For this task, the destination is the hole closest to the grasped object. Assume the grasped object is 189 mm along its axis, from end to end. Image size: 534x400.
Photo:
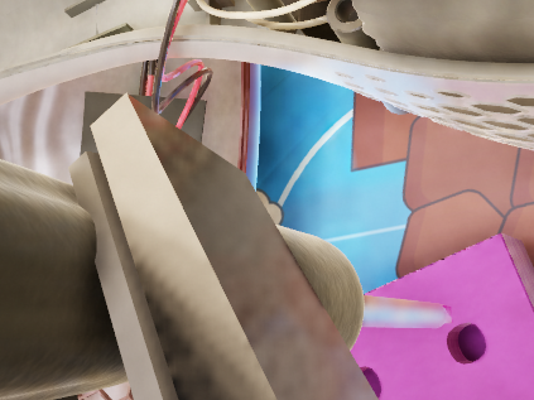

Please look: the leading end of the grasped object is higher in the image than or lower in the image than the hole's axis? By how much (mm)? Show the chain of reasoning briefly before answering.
Leading end at [449, 316], hole at [466, 343]
Gap along the axis ≈ 26.1 mm
Pushed straight in, it lands at [479, 316]
Its miss has a component of 26.9 px toward the top of the picture
Scale that way ≈ 4.54 px/mm
Offset = 26.9 / 4.54 = 5.9 mm
=> Higher, 5.9 mm
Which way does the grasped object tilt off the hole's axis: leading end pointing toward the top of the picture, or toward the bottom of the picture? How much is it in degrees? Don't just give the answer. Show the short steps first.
Leading end at [449, 316]
50 mm back along its center line: [365, 311]
If it were straight, that would be at [363, 316]
The difference has a component of 5.1 px toward the top of the picture
At about 6.73 px/mm, that's 5.1 / 6.73 = 0.8 mm
Its rear end leans asin(0.8 / 50) = 1° that way, so its leading end points toward the bottom of the picture
=> Down, 1°
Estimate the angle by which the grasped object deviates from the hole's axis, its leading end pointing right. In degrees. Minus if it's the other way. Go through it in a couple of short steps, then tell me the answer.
Leading end at [449, 316]
50 mm back along its center line: [365, 311]
If it were straight, that would be at [363, 316]
The difference has a component of 1.6 px right
At about 6.19 px/mm, that's 1.6 / 6.19 = 0.3 mm
Its rear end leans asin(0.3 / 50) = 0° that way
=> 0
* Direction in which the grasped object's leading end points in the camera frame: [0.34, 0.21, 0.92]
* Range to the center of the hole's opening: 22.1 cm
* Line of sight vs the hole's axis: 14°
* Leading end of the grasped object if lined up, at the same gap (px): [434, 346]
